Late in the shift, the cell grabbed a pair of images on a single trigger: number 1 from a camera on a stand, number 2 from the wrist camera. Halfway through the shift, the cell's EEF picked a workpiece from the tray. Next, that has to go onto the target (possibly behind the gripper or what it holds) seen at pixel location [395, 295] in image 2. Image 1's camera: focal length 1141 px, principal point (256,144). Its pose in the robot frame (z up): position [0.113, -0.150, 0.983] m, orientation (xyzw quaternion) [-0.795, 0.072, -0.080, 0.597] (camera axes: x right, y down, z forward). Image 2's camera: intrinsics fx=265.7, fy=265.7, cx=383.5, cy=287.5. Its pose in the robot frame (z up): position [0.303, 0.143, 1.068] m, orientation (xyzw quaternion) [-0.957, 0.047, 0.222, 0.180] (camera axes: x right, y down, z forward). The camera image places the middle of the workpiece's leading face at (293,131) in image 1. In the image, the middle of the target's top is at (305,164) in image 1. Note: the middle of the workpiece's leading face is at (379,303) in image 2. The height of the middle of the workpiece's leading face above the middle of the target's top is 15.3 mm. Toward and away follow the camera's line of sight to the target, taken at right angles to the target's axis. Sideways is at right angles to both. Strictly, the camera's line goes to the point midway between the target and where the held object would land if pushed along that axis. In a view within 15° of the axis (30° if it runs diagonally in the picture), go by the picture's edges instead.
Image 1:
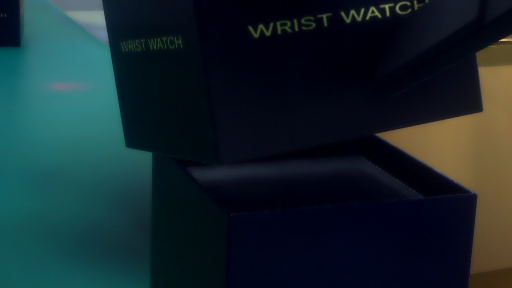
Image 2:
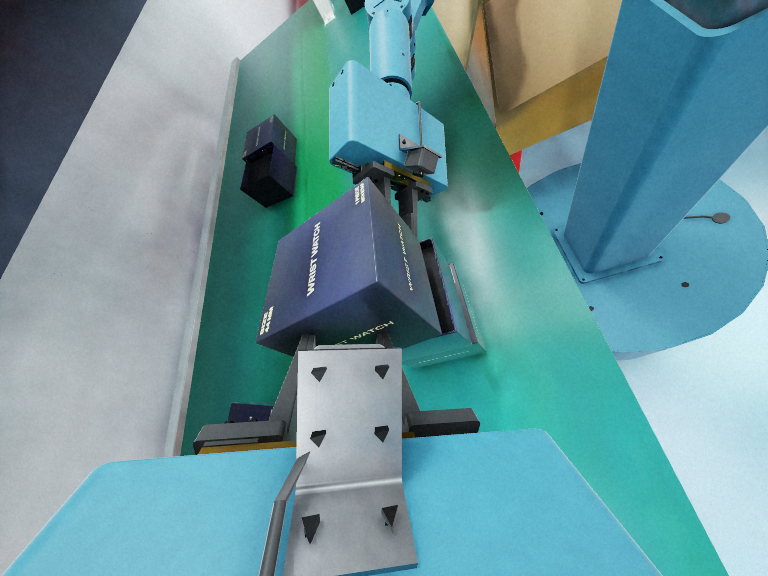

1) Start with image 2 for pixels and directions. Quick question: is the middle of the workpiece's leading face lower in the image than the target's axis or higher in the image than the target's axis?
Lower
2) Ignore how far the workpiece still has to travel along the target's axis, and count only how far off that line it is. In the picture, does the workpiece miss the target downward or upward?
It misses downward in the picture.
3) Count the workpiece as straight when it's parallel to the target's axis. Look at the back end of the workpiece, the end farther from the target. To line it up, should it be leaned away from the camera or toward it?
Toward it
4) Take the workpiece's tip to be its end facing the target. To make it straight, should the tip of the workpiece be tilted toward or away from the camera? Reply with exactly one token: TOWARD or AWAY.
AWAY
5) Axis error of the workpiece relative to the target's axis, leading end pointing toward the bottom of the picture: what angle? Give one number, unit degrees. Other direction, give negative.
3
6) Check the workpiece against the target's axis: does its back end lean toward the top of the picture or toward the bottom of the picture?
Up
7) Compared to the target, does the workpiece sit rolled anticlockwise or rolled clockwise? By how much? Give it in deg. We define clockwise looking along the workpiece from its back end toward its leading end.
Anticlockwise, 4°
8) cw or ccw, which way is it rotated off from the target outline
ccw
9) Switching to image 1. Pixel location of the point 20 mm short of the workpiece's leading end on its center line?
(285,72)
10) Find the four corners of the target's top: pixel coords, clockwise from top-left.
(150,138), (364,125), (480,194), (228,216)
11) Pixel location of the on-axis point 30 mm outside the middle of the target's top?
(310,81)
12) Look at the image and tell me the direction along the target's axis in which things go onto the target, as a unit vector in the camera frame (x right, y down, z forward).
[-0.04, 0.96, 0.27]
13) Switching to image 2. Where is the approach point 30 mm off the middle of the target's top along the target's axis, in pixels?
(379,284)
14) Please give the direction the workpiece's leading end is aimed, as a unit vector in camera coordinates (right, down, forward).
[0.56, 0.46, 0.68]
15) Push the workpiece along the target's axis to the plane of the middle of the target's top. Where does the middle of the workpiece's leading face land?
(387,308)
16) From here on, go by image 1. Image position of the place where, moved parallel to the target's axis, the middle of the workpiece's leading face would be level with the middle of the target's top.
(291,173)
